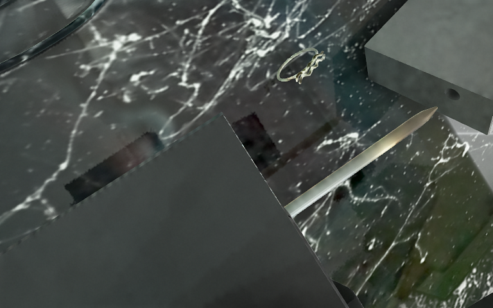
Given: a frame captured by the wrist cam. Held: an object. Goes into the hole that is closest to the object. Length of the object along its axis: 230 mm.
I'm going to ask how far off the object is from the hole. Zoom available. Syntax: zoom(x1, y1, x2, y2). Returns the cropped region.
zoom(370, 70, 480, 180)
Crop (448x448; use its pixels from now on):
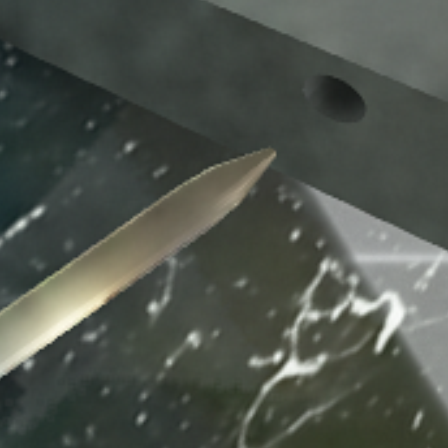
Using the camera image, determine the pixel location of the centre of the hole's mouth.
[334, 99]
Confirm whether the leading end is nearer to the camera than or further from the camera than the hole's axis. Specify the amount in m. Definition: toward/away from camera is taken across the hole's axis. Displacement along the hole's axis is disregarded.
Further, 0.0049 m
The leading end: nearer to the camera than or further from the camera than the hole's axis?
Further
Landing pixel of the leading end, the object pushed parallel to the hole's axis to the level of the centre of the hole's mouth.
[305, 114]
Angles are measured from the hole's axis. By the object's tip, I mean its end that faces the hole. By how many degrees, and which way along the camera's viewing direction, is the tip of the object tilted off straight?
2° away from the camera
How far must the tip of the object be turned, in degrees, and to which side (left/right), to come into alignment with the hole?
12 degrees, left
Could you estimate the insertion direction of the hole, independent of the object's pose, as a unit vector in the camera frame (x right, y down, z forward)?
[0.69, -0.71, 0.16]
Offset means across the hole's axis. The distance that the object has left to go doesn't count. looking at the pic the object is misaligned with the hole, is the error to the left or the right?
to the left
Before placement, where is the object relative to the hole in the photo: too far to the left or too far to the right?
It's too far to the left.
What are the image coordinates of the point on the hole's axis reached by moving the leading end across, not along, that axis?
[300, 137]
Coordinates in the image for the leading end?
[272, 152]
